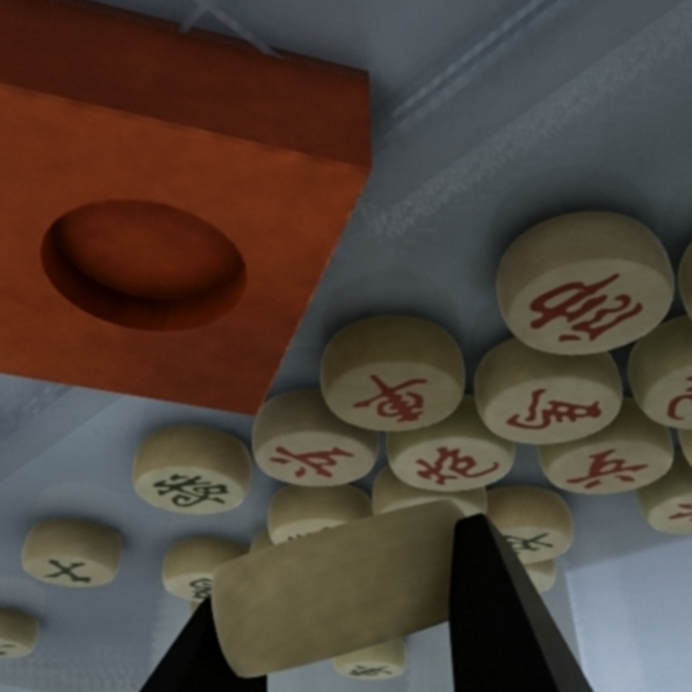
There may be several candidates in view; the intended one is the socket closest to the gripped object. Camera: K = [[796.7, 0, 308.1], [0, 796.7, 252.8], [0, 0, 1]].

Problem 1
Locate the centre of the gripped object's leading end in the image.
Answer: (335, 535)
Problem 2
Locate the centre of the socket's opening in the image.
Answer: (144, 271)
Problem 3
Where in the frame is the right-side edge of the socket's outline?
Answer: (246, 282)
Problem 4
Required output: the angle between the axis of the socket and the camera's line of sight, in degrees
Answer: 51
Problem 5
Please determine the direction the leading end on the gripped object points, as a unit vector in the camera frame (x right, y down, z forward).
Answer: [-0.26, -0.89, 0.38]
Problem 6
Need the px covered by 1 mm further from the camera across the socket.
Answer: 3.5
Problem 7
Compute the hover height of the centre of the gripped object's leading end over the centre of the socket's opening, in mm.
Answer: 49.1
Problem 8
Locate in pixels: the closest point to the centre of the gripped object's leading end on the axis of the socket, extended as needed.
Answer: (87, 536)
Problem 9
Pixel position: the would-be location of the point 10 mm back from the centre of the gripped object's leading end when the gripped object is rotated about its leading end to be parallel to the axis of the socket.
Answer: (334, 611)
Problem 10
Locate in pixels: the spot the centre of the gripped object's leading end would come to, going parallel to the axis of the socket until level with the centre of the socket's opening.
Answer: (337, 264)
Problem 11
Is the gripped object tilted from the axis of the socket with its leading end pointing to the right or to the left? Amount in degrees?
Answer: 19 degrees left
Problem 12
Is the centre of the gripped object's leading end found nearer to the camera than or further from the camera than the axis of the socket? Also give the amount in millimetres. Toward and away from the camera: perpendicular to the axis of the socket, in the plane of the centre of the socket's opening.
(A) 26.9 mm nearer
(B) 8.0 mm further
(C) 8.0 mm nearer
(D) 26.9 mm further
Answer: C
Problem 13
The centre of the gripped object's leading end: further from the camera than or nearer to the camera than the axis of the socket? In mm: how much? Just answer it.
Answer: 8.0 mm nearer
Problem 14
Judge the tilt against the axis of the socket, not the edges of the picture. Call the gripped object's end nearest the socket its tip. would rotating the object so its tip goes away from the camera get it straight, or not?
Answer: yes
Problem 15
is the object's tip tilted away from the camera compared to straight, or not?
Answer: no
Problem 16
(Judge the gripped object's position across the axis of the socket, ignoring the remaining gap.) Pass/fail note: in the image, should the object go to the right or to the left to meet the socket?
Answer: To the left
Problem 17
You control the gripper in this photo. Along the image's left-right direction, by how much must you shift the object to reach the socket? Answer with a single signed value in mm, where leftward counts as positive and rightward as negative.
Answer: +34.3 mm
